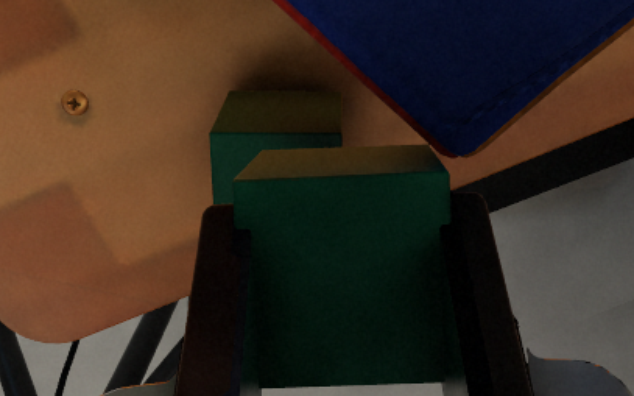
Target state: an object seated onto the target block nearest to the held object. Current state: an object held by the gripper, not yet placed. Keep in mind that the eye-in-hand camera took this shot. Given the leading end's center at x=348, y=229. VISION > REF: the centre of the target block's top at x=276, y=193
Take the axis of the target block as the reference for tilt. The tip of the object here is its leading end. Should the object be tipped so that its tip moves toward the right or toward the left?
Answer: Its tip should move toward the left.

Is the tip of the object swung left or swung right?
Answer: It's swung right.

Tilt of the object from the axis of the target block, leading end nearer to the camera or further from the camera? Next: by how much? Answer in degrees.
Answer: further, 15.4 deg

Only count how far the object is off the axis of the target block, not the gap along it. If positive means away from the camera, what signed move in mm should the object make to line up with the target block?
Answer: +12.7 mm

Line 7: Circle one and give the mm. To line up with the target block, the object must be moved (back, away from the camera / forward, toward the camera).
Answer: Back, away from the camera, 12.7 mm

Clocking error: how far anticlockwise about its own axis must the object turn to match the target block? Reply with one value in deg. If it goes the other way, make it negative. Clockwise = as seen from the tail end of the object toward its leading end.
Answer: -2.7

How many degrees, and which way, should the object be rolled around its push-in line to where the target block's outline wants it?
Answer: 2.7° clockwise.

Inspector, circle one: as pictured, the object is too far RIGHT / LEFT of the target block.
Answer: Right

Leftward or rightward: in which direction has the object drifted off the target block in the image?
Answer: Rightward

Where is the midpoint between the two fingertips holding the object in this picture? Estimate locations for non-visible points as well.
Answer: x=344, y=243

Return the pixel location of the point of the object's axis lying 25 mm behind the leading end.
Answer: x=345, y=272

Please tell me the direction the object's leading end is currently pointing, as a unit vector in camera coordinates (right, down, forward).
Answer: [0.00, -0.07, 1.00]

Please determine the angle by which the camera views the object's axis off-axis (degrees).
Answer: 13.8 deg

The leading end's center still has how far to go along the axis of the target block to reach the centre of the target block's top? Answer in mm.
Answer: 36.3 mm

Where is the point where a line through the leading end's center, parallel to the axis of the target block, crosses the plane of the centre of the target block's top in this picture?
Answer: x=347, y=147

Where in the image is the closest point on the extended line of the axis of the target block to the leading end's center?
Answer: x=259, y=284
